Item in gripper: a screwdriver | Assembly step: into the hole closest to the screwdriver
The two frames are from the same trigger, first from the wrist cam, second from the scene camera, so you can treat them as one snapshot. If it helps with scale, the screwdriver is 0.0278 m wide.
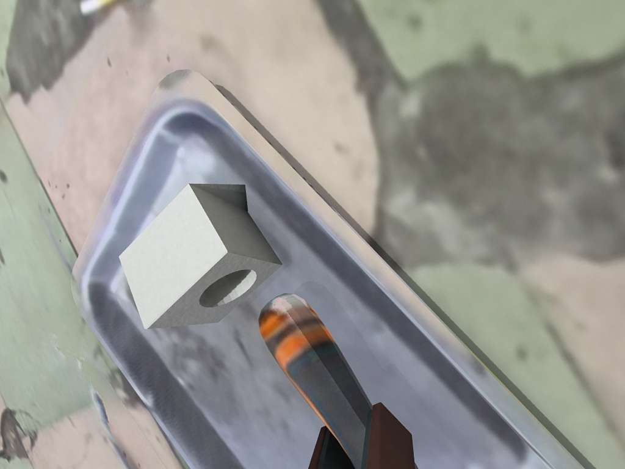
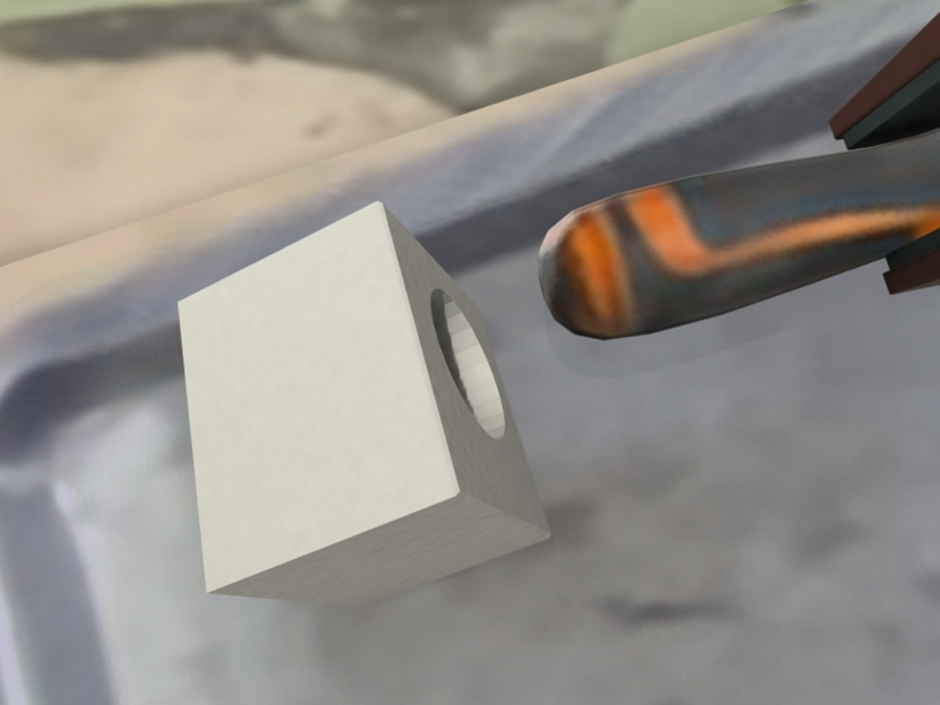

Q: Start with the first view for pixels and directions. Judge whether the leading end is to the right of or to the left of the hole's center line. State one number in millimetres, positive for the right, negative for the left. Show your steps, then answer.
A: Leading end at (271, 300), hole at (229, 288)
Gap along the axis ≈ 16.4 mm
Pushed straight in, it lands at (256, 274)
Its miss has a component of 30.4 px to the right
Scale that way ≈ 2.06 px/mm
Offset = 30.4 / 2.06 = 14.8 mm
Final answer: 14.8
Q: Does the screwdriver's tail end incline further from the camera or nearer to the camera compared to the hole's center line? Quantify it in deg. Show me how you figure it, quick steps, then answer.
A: If it were straight, the screwdriver would be seen about 71° from end-on
It's seen about 86° from end-on
Its tail end leans 86 - 71 = 15° further from the camera, so its leading end points nearer to the camera
Final answer: further, 15°
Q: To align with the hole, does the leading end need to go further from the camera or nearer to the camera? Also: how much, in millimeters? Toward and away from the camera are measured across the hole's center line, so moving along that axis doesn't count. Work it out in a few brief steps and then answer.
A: The first view: leading end at (271, 300), hole at (229, 288)
The second view: leading end at (541, 287), hole at (469, 363)
Let g be the gap along the axis, d the offset away from the first view's camera, and s the offset to the right in the first view
s ≈ 14.8 mm
In the first view it looks 14.8 mm out along the axis: 0.91 g + 0.42 d - 0.02 s = 14.8
In the second view it looks -7.9 mm across the axis (down is positive): 0.82 d - 0.57 s = -7.9
Solving: g = 16.3 mm, d = 0.7 mm
Final answer: nearer, 0.7 mm
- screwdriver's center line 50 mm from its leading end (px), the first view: (333, 390)
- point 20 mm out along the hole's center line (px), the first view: (247, 323)
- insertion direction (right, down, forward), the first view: [-0.55, -0.72, 0.42]
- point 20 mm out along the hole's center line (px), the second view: (569, 319)
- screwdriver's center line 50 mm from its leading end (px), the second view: (793, 223)
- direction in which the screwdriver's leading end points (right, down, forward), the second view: [-0.97, 0.24, 0.04]
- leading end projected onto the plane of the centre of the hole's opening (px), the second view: (467, 321)
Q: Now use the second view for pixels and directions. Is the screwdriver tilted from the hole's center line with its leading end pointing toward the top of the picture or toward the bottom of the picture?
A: up
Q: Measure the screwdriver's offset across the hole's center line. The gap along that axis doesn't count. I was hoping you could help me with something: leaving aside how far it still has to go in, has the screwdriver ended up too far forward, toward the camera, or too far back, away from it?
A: back
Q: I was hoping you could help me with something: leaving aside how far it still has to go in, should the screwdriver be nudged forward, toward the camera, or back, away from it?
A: forward
